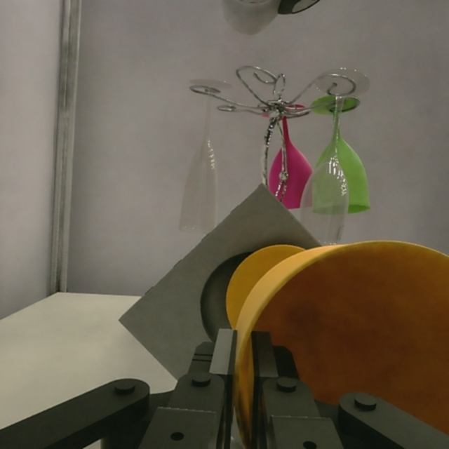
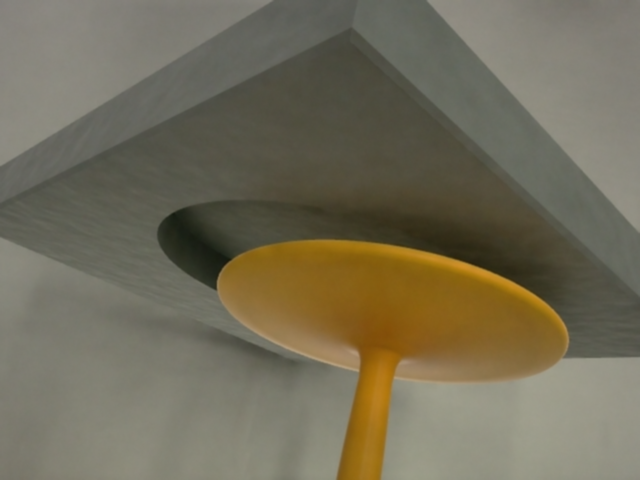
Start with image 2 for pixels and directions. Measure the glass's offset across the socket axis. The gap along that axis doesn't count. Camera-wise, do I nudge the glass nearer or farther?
farther
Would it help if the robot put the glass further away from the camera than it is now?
Yes
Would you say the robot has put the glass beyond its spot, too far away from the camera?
No
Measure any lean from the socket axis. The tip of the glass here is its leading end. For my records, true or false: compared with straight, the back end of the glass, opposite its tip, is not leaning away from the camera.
True
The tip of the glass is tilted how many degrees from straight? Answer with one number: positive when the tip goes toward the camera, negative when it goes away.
-3.3°
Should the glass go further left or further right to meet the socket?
left
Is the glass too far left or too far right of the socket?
right
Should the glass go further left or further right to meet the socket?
left
